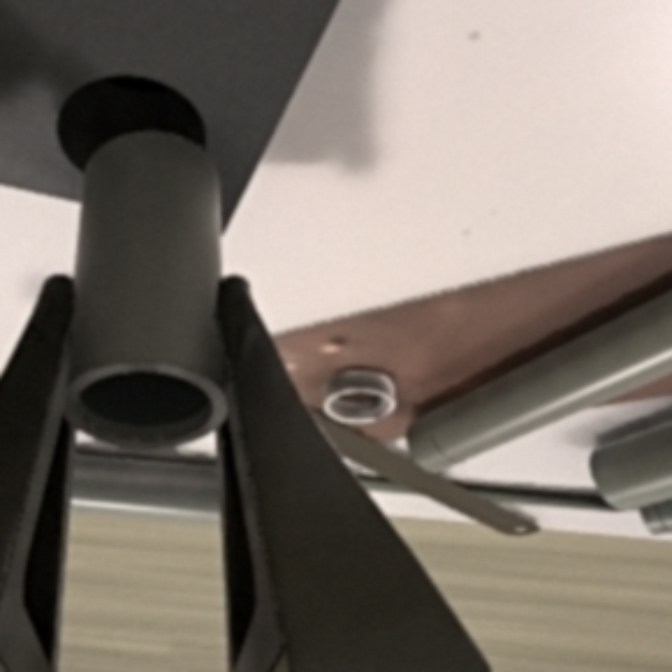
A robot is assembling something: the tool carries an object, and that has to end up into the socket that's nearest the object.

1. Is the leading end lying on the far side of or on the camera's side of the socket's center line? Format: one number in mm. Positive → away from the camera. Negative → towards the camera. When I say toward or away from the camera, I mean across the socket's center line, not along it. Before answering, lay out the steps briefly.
Leading end at (150, 183), socket at (131, 137)
Gap along the axis ≈ 3.5 mm
Pushed straight in, it lands at (152, 170)
Its miss has a component of 30.4 px away from the camera
Scale that way ≈ 3.88 px/mm
Offset = 30.4 / 3.88 = 7.8 mm
So: 7.8
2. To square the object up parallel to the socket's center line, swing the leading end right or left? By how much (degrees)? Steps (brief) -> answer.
Leading end at (150, 183)
50 mm back along its center line: (144, 408)
If it were straight, that would be at (123, 414)
The difference has a component of 19.5 px right
At about 6.43 px/mm, that's 19.5 / 6.43 = 3.0 mm
Its back end leans asin(3.0 / 50) = 3° that way, so its leading end points left
So: Right, 3 degrees
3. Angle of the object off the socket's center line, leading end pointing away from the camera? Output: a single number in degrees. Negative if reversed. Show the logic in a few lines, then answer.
Leading end at (150, 183)
50 mm back along its center line: (144, 408)
If it were straight, that would be at (123, 414)
The difference has a component of 7.3 px towards the camera
At about 3.06 px/mm, that's 7.3 / 3.06 = 2.4 mm
Its back end leans asin(2.4 / 50) = 3° that way, so its leading end points away from the camera
So: 3
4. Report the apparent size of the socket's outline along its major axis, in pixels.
152 px
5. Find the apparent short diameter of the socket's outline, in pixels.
114 px
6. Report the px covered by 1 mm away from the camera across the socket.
4.0
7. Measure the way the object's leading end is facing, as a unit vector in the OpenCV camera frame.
[0.03, -0.80, 0.60]
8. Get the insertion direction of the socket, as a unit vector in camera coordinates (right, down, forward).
[0.10, -0.82, 0.57]
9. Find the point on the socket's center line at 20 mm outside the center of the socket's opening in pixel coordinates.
(119, 217)
